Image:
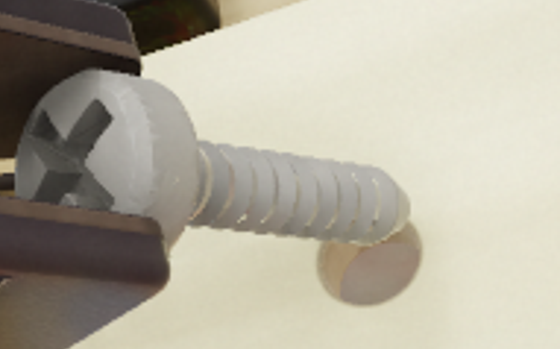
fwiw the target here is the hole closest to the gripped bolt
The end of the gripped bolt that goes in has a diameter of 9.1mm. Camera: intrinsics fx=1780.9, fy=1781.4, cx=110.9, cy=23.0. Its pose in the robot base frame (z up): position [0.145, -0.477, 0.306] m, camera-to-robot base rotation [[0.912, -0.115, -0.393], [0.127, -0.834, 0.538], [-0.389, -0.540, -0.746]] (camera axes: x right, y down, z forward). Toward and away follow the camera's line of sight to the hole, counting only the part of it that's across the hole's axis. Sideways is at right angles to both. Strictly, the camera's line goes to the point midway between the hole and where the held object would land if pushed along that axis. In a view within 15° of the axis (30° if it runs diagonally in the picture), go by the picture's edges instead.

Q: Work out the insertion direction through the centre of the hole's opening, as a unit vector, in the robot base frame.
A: [0.00, 0.00, -1.00]
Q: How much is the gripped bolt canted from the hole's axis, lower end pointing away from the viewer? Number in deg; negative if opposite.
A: +6
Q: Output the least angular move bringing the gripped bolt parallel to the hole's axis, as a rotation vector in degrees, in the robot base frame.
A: [-20, 23, 0]
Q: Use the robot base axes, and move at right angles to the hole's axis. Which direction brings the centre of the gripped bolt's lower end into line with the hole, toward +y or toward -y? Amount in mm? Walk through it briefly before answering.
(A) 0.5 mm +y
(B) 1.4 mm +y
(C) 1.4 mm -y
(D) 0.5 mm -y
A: Move to the right ≈ -5.2 mm, along [0.86, 0.51, 0.00]
Move away from the viewer ≈ 1.5 mm, along [-0.51, 0.86, 0.00]
y: -5.2 × 0.51 + 1.5 × 0.86 = -1.4 mm
So: C
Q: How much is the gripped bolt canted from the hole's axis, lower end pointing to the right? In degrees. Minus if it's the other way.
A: +30
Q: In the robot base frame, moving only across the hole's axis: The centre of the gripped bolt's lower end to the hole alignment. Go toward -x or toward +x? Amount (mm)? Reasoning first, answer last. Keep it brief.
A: Move to the right ≈ -5.2 mm, along [0.86, 0.51, 0.00]
Move away from the viewer ≈ 1.5 mm, along [-0.51, 0.86, 0.00]
x: -5.2 × 0.86 + 1.5 × -0.51 = -5.2 mm
So: 5.2 mm -x
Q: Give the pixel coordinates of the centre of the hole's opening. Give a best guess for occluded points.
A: (368, 256)
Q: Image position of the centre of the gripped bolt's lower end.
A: (391, 208)
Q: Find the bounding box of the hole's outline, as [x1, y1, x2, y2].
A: [319, 211, 418, 303]
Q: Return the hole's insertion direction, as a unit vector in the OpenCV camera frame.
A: [0.39, 0.54, 0.75]
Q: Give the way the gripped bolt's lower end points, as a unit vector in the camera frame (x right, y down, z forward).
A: [0.73, 0.15, 0.67]
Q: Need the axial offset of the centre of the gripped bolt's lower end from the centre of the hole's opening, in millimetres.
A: 9.0
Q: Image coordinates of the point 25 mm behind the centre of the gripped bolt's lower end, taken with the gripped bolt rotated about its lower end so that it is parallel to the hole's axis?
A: (326, 98)
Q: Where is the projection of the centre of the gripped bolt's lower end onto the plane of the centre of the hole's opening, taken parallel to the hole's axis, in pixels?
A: (411, 243)
